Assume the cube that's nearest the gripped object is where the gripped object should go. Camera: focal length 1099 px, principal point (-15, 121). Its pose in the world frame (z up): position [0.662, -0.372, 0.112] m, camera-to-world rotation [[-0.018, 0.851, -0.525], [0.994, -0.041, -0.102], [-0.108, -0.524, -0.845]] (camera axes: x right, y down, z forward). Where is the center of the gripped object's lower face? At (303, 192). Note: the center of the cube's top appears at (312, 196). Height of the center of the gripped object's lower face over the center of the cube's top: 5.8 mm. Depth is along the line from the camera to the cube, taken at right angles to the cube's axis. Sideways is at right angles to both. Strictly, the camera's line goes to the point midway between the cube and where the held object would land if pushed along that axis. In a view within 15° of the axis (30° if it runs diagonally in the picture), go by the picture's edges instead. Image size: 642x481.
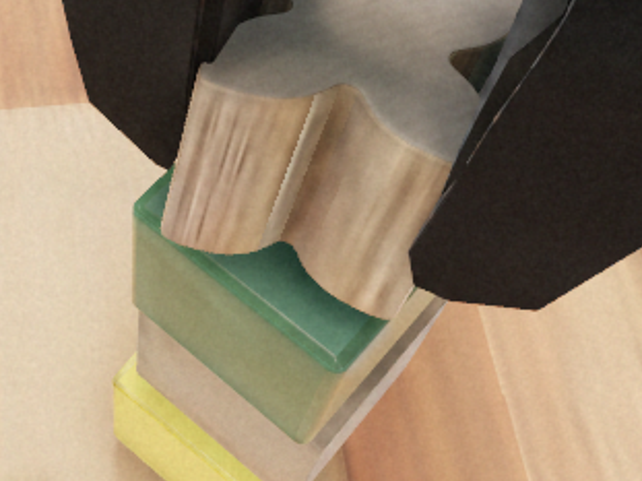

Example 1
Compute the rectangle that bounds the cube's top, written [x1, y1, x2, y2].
[126, 45, 504, 376]
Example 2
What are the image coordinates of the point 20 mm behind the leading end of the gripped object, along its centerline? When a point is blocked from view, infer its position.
(355, 64)
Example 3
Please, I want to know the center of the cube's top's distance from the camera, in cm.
12.7 cm
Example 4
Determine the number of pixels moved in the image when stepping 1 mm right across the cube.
9.4
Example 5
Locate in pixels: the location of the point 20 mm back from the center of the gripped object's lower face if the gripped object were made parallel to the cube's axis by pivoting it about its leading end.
(334, 87)
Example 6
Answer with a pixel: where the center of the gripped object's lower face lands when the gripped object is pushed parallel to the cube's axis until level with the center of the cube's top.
(296, 217)
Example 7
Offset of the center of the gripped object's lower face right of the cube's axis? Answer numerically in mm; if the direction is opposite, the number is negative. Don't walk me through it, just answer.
-1.0
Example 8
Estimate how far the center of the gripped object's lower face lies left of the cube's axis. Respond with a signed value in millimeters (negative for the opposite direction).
+1.0
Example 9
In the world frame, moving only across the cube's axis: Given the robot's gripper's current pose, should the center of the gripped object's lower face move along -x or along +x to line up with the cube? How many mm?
-x, 2.5 mm
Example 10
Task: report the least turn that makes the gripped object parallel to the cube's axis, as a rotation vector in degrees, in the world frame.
[7, 8, 0]
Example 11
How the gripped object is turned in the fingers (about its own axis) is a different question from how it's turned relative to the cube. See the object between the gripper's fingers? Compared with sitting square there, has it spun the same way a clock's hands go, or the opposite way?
It has spun the opposite way to a clock's hands, by 7°.
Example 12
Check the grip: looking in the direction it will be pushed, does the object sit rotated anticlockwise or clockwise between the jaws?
It sits rotated anticlockwise between the jaws.
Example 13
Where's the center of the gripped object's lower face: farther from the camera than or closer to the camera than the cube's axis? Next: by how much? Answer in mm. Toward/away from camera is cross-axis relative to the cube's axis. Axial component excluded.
Closer, 3.0 mm
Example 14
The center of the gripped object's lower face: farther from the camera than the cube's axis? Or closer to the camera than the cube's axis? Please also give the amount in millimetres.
Closer, 3.0 mm
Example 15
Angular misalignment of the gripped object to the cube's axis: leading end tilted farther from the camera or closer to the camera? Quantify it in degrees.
Closer, 10°
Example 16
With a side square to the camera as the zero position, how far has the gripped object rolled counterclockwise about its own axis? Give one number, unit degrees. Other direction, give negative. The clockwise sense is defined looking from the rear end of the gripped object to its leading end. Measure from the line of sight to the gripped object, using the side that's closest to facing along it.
+3
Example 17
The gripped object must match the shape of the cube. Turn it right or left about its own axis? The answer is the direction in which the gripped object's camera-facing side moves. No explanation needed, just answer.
Left
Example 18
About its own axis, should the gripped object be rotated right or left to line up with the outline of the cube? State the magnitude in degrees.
Left, 21°
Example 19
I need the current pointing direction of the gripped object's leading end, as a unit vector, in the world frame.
[0.13, -0.12, -0.98]
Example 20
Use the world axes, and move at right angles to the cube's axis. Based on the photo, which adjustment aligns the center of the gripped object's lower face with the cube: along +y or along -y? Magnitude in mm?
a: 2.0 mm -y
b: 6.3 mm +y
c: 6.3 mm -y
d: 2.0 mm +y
d
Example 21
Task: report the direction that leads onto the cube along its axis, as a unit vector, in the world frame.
[0.00, 0.00, -1.00]
